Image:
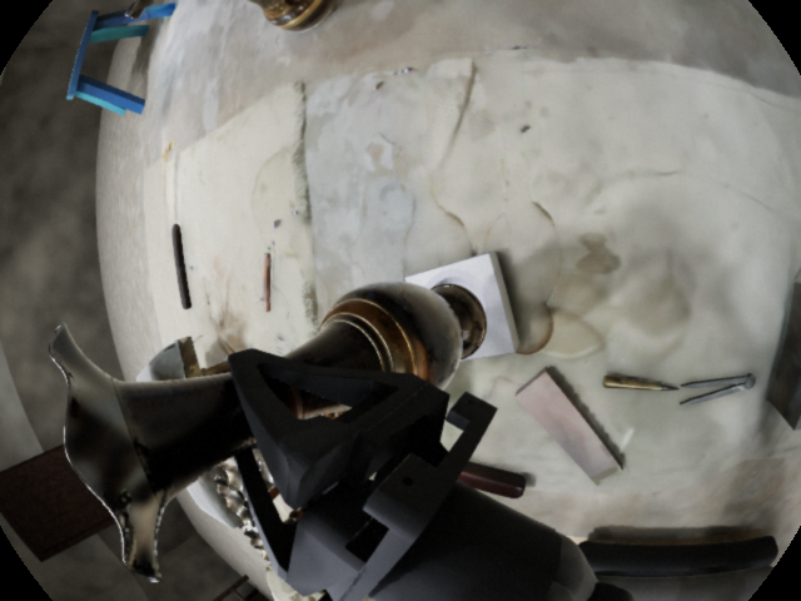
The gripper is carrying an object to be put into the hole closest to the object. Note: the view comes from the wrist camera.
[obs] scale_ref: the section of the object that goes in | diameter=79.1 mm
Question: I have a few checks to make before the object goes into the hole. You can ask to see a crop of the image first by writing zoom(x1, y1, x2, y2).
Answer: zoom(130, 101, 630, 601)
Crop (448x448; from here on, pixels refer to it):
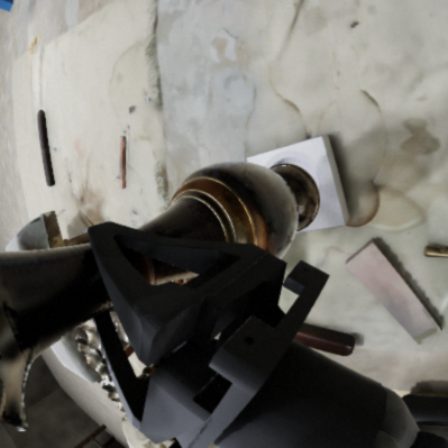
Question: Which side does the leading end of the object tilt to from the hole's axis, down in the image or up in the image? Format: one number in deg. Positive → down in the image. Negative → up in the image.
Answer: 5
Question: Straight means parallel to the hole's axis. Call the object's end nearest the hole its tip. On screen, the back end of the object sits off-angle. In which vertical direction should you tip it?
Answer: Down
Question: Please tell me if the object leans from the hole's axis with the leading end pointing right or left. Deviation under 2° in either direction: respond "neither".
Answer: Right
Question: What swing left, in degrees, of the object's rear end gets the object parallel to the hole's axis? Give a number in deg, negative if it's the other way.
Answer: -4
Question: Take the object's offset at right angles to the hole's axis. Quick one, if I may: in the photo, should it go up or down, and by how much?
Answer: Down, 11.8 mm
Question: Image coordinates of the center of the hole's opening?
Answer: (291, 184)
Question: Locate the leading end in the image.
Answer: (287, 197)
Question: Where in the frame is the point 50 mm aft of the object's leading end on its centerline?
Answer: (266, 207)
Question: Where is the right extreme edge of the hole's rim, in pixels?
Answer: (318, 188)
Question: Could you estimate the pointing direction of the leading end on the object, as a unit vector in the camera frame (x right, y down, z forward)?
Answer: [0.54, -0.12, 0.83]
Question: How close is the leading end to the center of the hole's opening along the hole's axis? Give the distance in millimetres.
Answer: Unclear at this size: probably 76 to 119 mm. A closer look would help.
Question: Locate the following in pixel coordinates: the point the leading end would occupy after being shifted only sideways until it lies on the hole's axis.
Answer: (265, 204)
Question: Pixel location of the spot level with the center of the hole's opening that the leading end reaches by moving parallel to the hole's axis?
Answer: (310, 179)
